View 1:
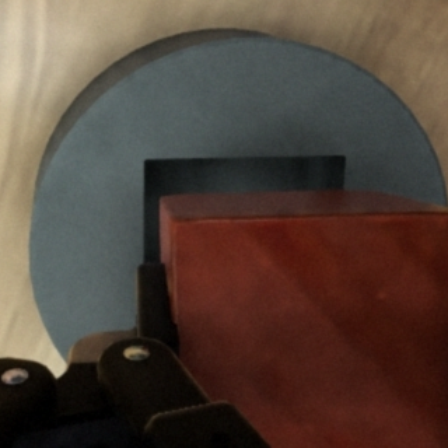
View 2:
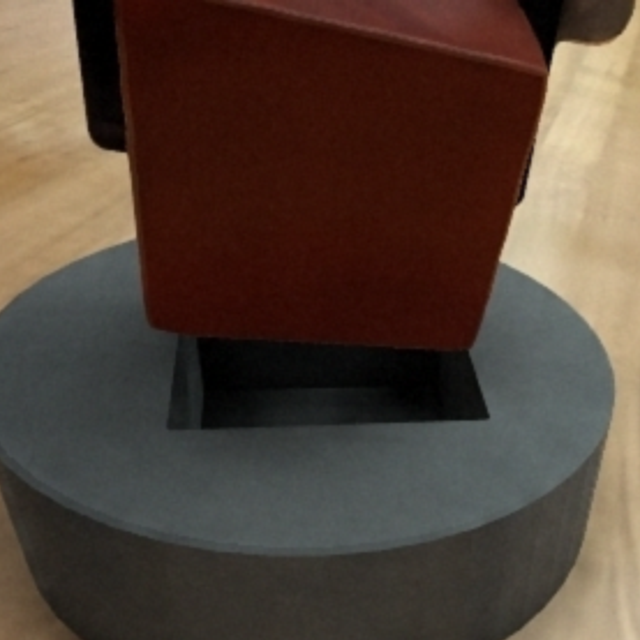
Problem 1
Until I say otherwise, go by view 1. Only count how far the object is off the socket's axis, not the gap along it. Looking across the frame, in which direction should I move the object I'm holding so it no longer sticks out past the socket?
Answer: To the left.
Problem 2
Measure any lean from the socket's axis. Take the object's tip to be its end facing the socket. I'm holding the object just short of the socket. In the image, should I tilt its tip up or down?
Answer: Up
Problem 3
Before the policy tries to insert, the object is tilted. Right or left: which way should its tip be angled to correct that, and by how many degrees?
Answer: Left, 6 degrees
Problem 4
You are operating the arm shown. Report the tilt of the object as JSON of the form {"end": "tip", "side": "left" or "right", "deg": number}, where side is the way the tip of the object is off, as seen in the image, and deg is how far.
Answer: {"end": "tip", "side": "right", "deg": 6}
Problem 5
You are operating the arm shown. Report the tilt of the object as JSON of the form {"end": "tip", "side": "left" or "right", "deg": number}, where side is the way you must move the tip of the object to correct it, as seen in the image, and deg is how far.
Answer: {"end": "tip", "side": "left", "deg": 6}
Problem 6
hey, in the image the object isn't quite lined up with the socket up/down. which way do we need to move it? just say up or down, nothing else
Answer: up
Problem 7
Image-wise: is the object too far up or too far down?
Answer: Too far down
